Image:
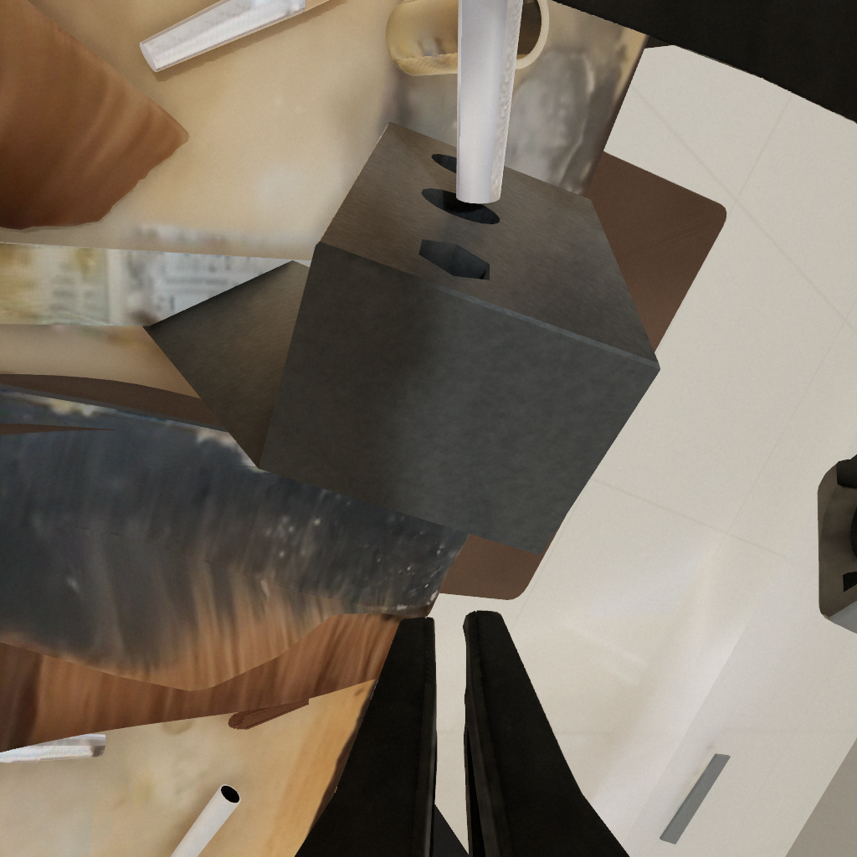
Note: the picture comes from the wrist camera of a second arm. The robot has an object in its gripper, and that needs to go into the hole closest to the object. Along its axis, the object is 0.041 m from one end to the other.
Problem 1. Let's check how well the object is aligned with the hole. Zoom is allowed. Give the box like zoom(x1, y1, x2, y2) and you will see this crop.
zoom(280, 0, 640, 360)
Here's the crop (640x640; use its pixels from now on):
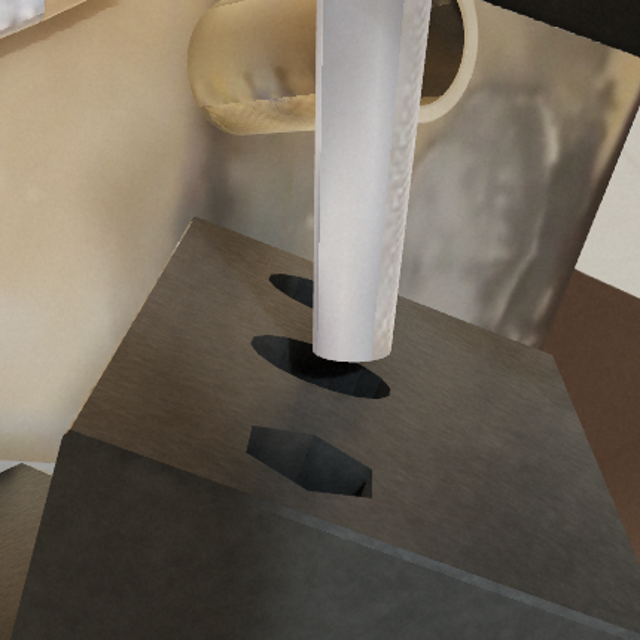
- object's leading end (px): (351, 351)
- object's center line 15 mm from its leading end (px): (364, 156)
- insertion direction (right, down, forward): [-0.33, 0.76, 0.56]
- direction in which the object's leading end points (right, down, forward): [-0.01, 0.71, 0.70]
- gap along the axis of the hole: 2.3 mm

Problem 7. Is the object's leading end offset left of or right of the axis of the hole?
right

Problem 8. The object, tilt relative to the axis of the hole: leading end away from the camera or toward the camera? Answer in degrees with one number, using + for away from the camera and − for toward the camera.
+11

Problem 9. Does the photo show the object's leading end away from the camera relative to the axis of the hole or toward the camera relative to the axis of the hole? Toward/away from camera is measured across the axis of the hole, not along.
toward

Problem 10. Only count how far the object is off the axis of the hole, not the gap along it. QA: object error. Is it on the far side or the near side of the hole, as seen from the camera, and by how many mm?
Near side, 0.9 mm

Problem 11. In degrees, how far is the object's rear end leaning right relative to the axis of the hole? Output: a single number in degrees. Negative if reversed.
-17

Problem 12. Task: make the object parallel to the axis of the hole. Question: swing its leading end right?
no
